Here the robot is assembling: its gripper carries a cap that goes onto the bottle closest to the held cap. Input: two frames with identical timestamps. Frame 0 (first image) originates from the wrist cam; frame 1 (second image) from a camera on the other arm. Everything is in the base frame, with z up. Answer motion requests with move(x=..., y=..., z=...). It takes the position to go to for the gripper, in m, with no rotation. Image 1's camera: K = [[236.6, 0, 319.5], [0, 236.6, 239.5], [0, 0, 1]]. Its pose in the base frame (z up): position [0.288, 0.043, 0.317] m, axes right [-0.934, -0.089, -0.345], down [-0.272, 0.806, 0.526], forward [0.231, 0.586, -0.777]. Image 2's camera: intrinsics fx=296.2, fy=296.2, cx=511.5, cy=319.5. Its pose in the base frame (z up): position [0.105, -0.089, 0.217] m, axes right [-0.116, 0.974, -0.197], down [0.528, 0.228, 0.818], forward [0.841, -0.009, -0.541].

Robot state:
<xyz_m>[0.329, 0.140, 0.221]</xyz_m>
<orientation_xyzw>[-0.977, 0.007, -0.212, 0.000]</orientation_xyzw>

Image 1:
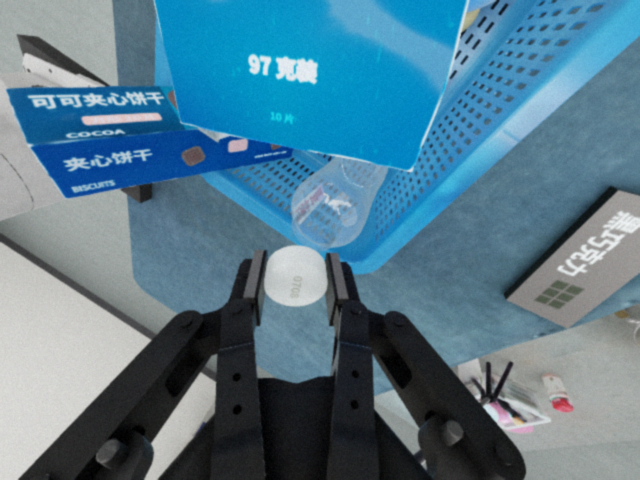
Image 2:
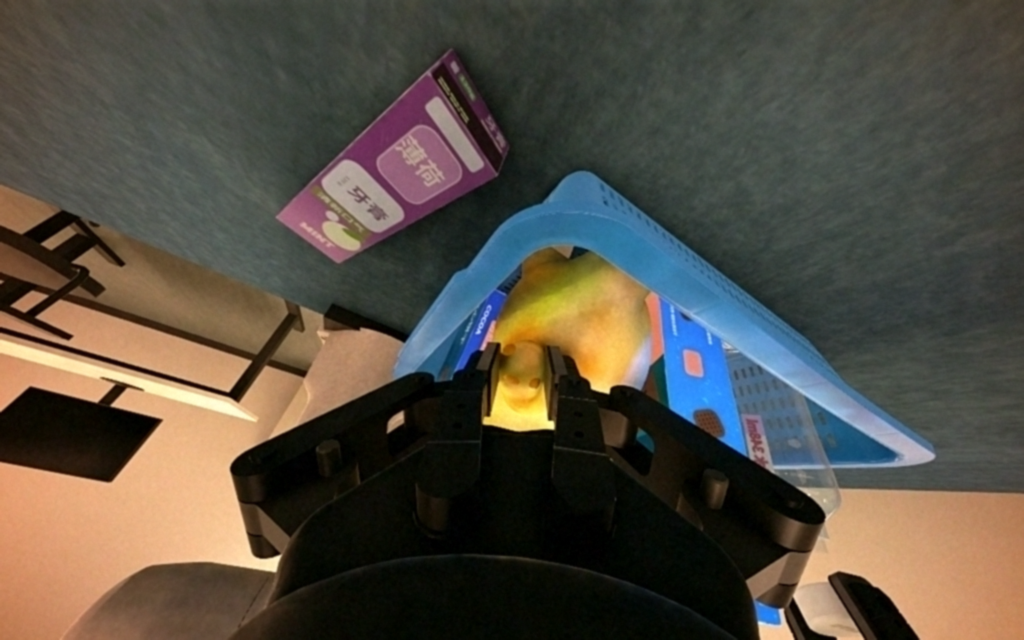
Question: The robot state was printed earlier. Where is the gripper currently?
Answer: [0.329, 0.140, 0.221]

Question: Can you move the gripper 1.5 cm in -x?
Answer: move(x=0.314, y=0.140, z=0.221)
